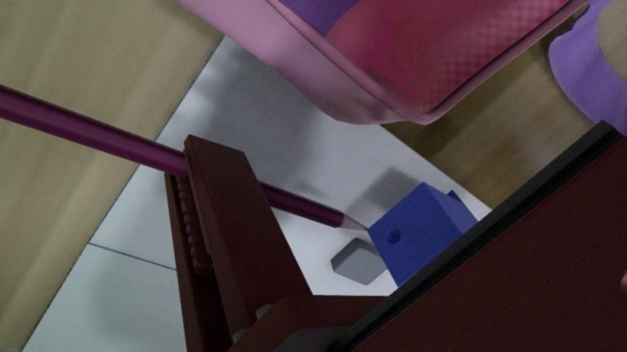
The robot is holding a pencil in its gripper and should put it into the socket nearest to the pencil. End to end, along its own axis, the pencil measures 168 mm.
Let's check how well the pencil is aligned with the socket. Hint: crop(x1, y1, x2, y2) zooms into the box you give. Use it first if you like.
crop(310, 200, 410, 300)
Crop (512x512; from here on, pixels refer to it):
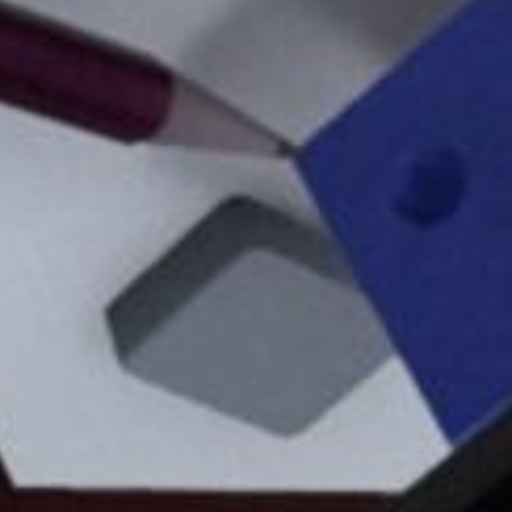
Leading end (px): (301, 155)
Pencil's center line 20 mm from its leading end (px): (151, 103)
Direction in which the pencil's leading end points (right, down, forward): [0.75, 0.32, 0.58]
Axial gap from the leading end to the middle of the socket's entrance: 2.20 cm
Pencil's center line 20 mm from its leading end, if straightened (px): (169, 114)
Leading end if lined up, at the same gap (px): (303, 143)
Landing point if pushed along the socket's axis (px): (426, 194)
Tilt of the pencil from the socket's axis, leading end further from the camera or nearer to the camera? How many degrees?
Nearer, 6.9°
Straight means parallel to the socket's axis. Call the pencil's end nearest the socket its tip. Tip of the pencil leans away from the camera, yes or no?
No
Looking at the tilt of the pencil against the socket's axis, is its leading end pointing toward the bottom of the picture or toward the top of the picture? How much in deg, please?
Down, 1.3°
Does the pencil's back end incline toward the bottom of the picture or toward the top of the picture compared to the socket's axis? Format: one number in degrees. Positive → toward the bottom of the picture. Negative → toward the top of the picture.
-1.3
